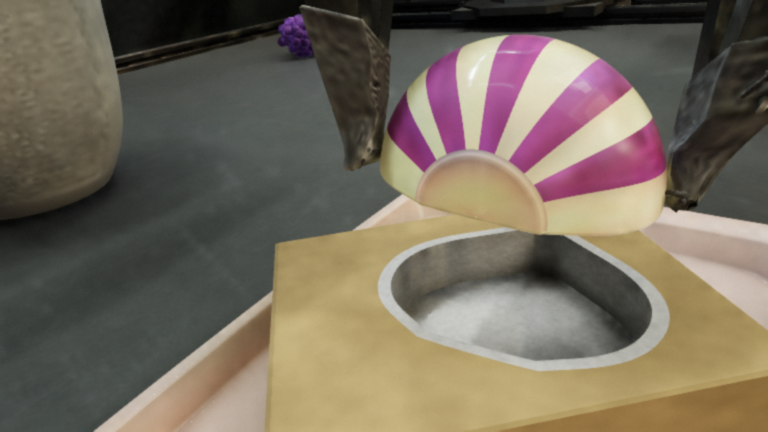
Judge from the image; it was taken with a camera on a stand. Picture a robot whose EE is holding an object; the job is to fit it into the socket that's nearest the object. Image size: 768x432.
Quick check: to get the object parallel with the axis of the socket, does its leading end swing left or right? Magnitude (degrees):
Right, 7 degrees
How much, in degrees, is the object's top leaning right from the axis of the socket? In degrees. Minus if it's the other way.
7
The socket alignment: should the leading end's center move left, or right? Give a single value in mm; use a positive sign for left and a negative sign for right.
0
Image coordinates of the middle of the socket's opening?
(512, 285)
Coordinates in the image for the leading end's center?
(511, 185)
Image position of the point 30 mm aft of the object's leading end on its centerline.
(532, 35)
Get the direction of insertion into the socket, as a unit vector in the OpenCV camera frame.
[0.10, 0.89, 0.45]
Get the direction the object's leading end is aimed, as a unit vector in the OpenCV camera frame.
[-0.02, 0.90, 0.44]
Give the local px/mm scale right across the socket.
4.5
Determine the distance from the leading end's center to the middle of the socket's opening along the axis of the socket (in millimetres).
25 mm
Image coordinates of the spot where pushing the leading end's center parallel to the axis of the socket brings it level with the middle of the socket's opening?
(511, 286)
